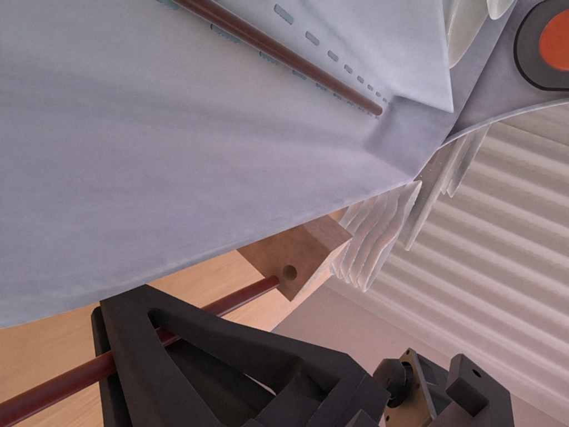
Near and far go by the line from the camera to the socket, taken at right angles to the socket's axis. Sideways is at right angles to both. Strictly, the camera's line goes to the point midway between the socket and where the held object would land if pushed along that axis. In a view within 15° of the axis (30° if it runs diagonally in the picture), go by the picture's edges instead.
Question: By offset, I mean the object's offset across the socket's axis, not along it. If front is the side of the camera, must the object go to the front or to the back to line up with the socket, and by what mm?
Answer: To the front, 9 mm.
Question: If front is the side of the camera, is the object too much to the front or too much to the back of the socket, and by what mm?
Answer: Too much to the back, 9 mm.
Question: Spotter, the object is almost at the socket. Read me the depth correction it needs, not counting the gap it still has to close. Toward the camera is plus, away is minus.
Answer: +9 mm
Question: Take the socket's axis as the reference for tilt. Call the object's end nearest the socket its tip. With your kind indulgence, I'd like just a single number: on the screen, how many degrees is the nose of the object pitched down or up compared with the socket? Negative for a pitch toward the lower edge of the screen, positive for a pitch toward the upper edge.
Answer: -3°
